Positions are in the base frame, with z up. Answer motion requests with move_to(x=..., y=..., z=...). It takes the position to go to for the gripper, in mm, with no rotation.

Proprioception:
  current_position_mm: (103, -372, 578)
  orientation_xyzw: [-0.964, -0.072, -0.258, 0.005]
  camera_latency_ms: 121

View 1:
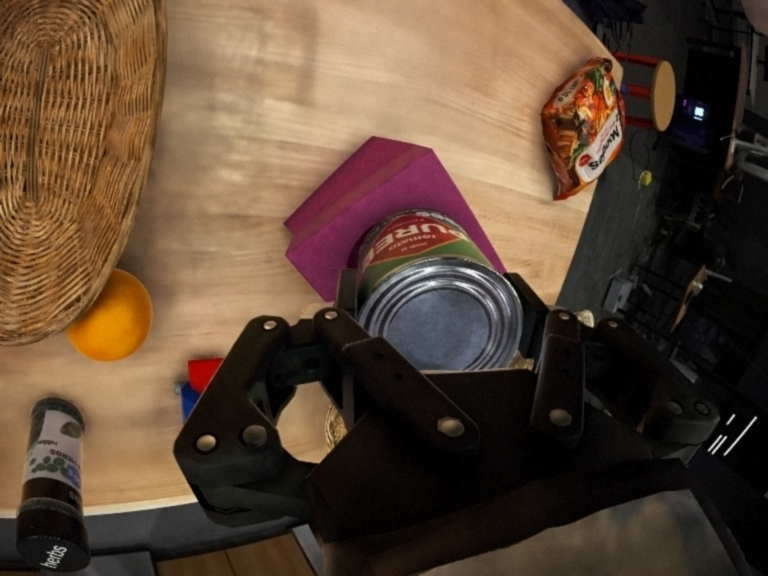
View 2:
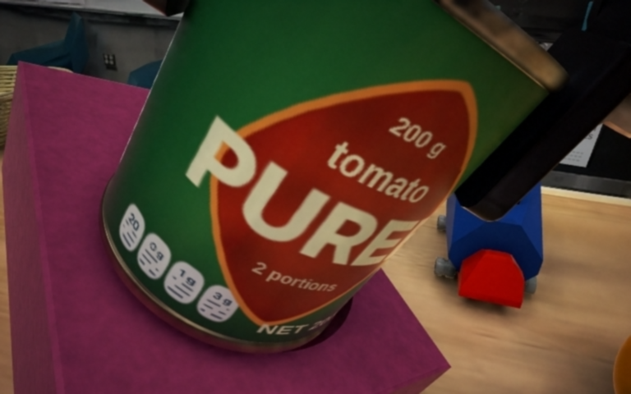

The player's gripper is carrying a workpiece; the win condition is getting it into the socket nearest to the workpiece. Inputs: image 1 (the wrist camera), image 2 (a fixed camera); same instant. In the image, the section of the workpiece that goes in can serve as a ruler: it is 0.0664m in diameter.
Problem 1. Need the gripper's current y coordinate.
-372 mm
